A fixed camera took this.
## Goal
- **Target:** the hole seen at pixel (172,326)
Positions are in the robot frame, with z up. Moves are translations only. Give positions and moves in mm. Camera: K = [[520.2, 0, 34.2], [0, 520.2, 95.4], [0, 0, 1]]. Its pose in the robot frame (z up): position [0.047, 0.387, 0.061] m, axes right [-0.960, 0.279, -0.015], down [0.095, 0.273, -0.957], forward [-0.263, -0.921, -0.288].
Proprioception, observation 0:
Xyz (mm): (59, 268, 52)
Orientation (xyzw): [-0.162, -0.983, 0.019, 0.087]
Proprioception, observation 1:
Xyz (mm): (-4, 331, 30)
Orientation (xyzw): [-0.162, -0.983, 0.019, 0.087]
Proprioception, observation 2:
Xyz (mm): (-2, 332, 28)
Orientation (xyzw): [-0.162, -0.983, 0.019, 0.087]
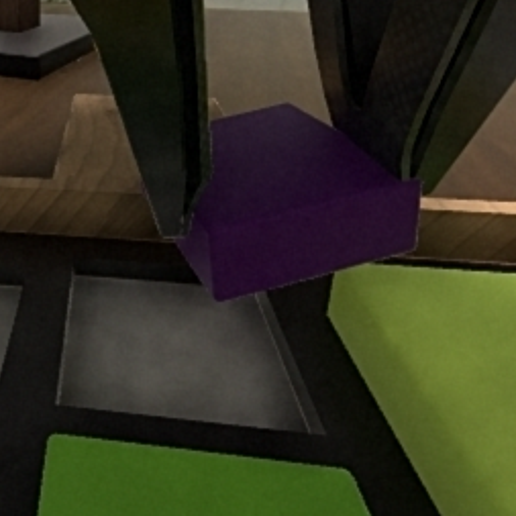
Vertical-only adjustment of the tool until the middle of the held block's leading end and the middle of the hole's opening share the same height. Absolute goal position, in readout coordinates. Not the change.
(-2, 332, 16)
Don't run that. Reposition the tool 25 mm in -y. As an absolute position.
(-2, 307, 28)
